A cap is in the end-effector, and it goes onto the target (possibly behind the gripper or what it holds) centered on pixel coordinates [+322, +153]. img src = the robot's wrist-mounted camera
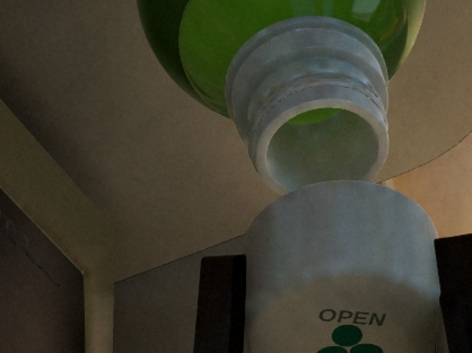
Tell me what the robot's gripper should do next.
Tilt the cap's back end 7 deg to the right, pivoting on its leading end. Shift the cap 0.7 mm to the right and 7.8 mm further from the camera. Then slide it straight on.
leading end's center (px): (340, 247)
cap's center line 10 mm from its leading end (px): (343, 298)
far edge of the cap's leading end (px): (355, 307)
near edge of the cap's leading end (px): (323, 177)
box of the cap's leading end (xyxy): [241, 175, 437, 309]
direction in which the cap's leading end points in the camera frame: [-0.06, -0.67, 0.74]
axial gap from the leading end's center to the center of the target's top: 31.2 mm
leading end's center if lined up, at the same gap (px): (352, 278)
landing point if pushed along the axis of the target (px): (311, 122)
